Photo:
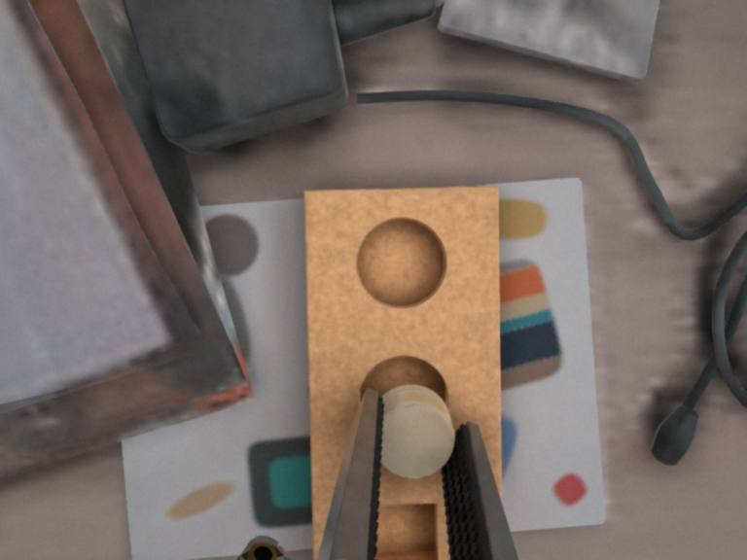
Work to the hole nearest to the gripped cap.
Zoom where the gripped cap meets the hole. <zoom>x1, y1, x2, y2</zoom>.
<zoom>330, 320, 560, 550</zoom>
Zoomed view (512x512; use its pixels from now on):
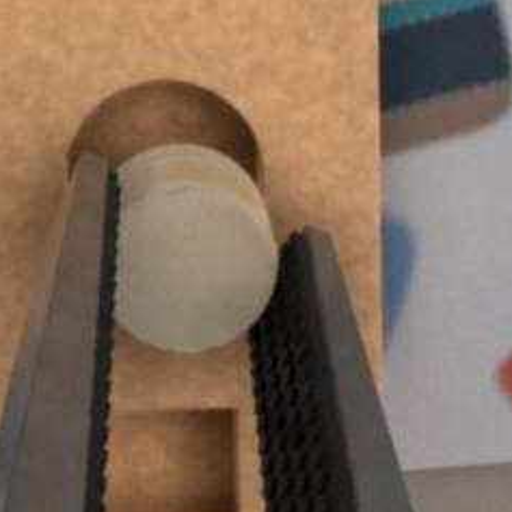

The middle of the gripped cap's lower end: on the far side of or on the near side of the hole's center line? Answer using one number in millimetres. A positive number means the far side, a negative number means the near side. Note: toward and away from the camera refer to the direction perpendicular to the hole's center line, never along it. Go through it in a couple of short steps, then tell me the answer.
Leading end at [178, 225], hole at [164, 178]
Gap along the axis ≈ 3.6 mm
Pushed straight in, it lands at [177, 219]
Its miss has a component of 42.4 px to the far side
Scale that way ≈ 5.67 px/mm
Offset = 42.4 / 5.67 = 7.5 mm
So: 7.5

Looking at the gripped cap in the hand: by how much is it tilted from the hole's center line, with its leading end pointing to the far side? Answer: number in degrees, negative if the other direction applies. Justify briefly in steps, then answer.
If it were straight, the gripped cap would be seen about 17° from end-on
It's seen about 25° from end-on
Its tail end leans 25 - 17 = 8° to the far side, so its leading end points to the near side
So: -8

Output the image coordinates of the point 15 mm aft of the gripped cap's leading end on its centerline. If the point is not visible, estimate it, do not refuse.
[187, 265]

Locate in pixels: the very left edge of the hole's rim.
[65, 195]

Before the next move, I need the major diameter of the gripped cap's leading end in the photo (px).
175 px

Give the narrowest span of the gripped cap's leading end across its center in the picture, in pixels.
164 px

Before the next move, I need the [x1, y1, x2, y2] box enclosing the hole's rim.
[64, 79, 264, 277]

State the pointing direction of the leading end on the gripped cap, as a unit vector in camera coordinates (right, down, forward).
[-0.03, -0.17, 0.99]

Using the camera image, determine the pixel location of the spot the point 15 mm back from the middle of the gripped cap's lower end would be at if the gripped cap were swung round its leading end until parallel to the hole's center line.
[183, 253]
